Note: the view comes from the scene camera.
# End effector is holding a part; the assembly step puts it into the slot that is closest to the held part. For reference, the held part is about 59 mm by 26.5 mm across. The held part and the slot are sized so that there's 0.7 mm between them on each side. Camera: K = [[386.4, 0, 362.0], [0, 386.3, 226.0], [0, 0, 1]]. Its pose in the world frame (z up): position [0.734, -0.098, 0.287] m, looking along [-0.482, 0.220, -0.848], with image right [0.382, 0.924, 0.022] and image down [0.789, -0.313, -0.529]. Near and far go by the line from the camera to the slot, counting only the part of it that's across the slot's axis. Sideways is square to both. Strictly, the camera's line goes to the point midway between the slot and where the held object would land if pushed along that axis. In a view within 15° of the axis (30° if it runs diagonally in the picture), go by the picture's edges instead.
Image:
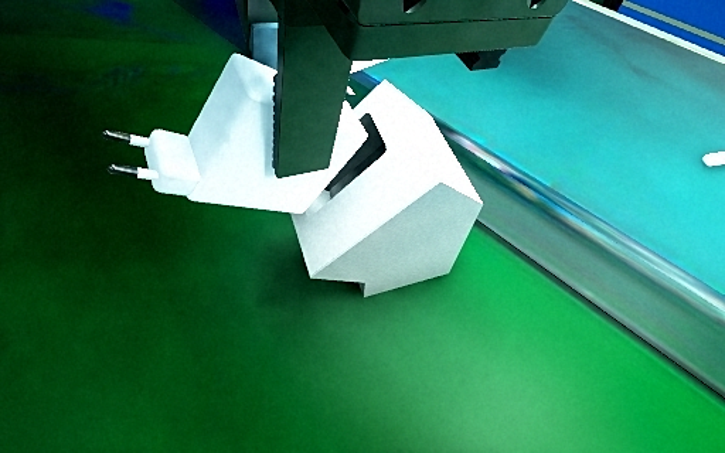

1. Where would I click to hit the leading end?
(325, 160)
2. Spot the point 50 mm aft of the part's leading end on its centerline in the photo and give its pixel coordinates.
(237, 137)
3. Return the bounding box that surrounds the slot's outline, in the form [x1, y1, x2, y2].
[294, 110, 388, 219]
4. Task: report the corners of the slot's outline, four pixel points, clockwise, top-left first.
(294, 180), (368, 110), (388, 150), (307, 219)
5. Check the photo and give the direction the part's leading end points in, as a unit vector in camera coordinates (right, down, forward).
[0.67, 0.07, 0.74]
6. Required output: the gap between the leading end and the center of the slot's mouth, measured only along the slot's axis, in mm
8.6 mm
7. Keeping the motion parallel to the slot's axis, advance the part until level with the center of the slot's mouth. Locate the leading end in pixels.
(336, 165)
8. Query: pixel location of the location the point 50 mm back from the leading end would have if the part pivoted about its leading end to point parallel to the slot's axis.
(241, 125)
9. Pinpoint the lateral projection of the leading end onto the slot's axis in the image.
(325, 161)
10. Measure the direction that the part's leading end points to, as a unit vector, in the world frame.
[-0.05, 0.76, -0.65]
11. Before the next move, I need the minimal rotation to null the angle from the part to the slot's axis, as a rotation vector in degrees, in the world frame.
[-6, -2, -2]
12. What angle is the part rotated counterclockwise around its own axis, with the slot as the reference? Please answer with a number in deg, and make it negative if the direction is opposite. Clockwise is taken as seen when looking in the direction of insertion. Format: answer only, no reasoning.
5
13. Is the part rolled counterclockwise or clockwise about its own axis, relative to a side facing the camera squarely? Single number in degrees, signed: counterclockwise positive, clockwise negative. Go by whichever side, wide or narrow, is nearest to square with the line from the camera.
-36
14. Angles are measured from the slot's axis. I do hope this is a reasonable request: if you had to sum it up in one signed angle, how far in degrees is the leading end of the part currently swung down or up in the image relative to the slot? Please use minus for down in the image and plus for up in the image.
+6°
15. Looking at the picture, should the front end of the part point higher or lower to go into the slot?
lower
